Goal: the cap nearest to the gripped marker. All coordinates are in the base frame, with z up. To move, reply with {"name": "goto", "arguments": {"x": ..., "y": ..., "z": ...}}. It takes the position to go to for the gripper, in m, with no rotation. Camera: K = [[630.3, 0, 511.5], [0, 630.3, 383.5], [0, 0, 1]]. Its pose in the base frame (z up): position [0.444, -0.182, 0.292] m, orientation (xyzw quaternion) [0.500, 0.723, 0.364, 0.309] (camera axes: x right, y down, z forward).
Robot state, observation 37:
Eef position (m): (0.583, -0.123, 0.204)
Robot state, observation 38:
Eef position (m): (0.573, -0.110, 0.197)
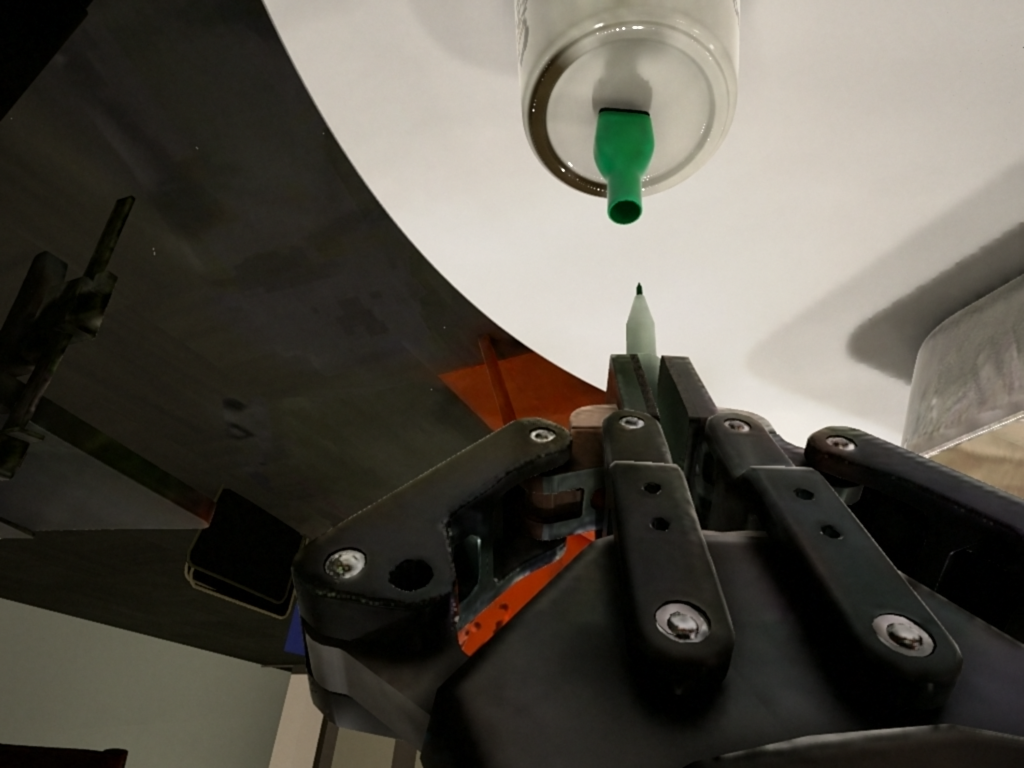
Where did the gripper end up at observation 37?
(0.583, -0.123, 0.204)
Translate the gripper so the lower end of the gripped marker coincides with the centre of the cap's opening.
{"name": "goto", "arguments": {"x": 0.570, "y": -0.116, "z": 0.173}}
